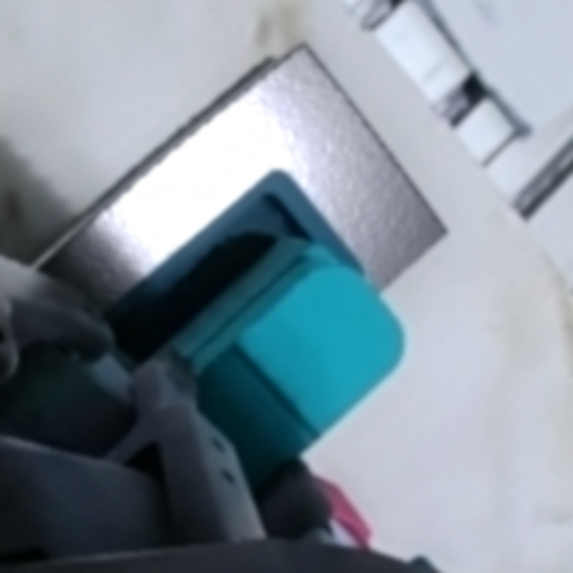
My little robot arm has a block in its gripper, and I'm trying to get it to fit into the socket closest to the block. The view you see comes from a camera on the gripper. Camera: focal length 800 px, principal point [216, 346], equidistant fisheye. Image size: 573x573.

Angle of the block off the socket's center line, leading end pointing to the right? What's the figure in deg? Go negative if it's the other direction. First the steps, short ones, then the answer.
Leading end at [242, 350]
50 mm back along its center line: [271, 386]
If it were straight, that would be at [285, 396]
The difference has a component of 13.4 px to the left
At about 4.38 px/mm, that's 13.4 / 4.38 = 3.1 mm
Its rear end leans asin(3.1 / 50) = 4° that way, so its leading end points to the right
=> 4
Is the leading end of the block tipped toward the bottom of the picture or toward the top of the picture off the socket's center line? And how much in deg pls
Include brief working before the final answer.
Leading end at [242, 350]
50 mm back along its center line: [271, 386]
If it were straight, that would be at [285, 396]
The difference has a component of 10.5 px toward the top of the picture
At about 4.35 px/mm, that's 10.5 / 4.35 = 2.4 mm
Its rear end leans asin(2.4 / 50) = 3° that way, so its leading end points toward the bottom of the picture
=> Down, 3 degrees
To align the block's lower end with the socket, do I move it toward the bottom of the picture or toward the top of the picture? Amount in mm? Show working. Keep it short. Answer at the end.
Leading end at [242, 350], socket at [219, 312]
Gap along the axis ≈ 4.0 mm
Pushed straight in, it lands at [240, 347]
Its miss has a component of 35.2 px toward the bottom of the picture
Scale that way ≈ 3.44 px/mm
Offset = 35.2 / 3.44 = 10.2 mm
=> Up, 10.2 mm
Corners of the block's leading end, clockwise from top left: [119, 385], [289, 231], [362, 316], [197, 465]
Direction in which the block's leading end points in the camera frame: [-0.10, -0.16, 0.98]
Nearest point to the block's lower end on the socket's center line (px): [221, 315]
